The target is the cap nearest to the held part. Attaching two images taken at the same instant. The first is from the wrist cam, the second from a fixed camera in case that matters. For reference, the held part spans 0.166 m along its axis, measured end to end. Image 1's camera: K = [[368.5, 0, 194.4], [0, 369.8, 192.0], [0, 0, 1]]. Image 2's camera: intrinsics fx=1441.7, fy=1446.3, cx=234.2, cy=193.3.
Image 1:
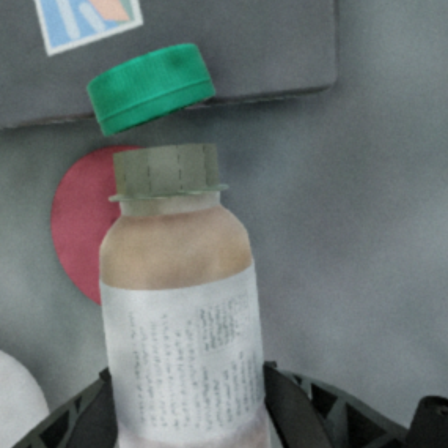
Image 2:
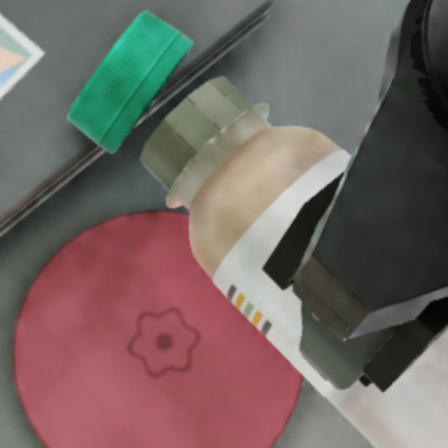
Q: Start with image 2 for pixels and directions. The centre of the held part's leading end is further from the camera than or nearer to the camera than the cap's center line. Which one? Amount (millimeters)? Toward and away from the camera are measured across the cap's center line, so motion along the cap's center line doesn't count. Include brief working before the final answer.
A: Image 2: leading end at (183, 120), cap at (153, 98)
Image 1: leading end at (165, 149), cap at (160, 116)
Let g be the gap along the axis, d the offset away from image 2's camera, and s the offset downward in image 2
s ≈ 0.0 mm
In image 2 it looks 10.7 mm out along the axis: 1.0 g + 0.02 d = 10.7
In image 1 it looks -2.7 mm across the axis (right is positive): 0.59 d - 0.81 s = -2.7
Solving: g = 10.8 mm, d = -4.6 mm
So: Nearer, 4.6 mm

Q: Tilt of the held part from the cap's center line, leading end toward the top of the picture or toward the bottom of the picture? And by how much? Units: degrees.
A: Up, 8°

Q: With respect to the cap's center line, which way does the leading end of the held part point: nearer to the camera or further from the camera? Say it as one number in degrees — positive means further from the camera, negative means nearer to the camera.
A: +15

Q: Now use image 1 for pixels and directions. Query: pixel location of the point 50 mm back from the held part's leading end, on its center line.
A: (180, 292)

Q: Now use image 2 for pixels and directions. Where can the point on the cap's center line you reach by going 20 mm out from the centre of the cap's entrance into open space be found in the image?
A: (208, 139)

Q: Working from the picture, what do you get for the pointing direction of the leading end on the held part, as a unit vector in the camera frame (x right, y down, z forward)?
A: [-0.70, -0.69, 0.18]

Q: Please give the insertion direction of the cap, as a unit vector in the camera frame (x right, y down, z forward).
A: [-0.81, -0.59, -0.07]

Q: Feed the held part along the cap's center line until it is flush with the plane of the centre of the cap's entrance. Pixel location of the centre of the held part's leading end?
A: (153, 98)

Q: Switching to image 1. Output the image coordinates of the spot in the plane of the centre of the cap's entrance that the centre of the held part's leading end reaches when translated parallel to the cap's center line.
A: (153, 118)
